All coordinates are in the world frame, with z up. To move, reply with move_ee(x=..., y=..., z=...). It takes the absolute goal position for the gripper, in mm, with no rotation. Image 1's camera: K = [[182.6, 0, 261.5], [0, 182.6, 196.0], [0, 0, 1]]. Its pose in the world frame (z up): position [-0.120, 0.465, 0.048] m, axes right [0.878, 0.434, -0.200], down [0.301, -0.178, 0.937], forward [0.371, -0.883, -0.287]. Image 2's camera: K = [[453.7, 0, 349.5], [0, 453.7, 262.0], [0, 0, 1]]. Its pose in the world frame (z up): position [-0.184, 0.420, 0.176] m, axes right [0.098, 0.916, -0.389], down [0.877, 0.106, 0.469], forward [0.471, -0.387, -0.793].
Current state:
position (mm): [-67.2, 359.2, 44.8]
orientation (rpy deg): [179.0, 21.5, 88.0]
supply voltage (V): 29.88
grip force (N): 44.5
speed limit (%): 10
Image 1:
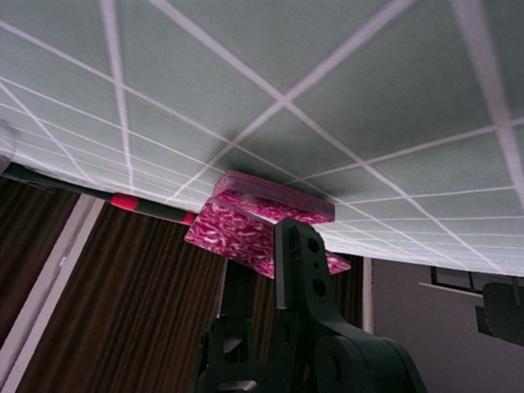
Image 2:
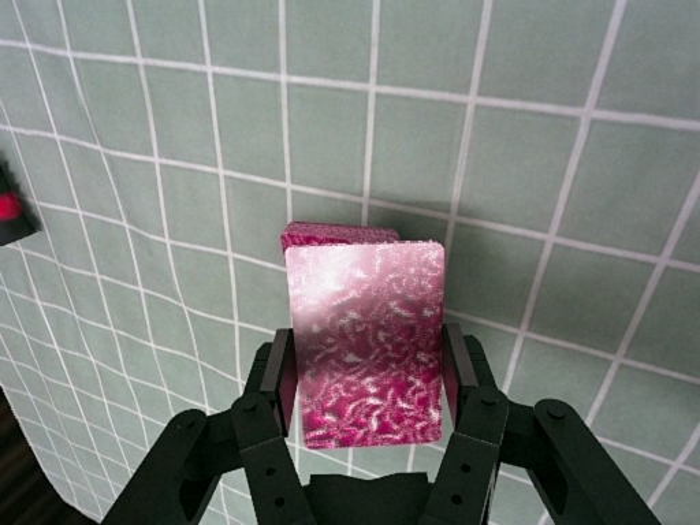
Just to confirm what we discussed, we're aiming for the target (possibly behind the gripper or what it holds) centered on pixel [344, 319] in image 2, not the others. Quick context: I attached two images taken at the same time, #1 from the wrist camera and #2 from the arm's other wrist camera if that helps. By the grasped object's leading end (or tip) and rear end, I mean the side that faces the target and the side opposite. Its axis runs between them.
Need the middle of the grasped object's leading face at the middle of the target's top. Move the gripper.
move_ee(x=-55.2, y=334.0, z=14.2)
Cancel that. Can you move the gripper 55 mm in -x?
move_ee(x=-122.2, y=359.2, z=44.8)
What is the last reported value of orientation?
[179.0, 21.5, 88.0]
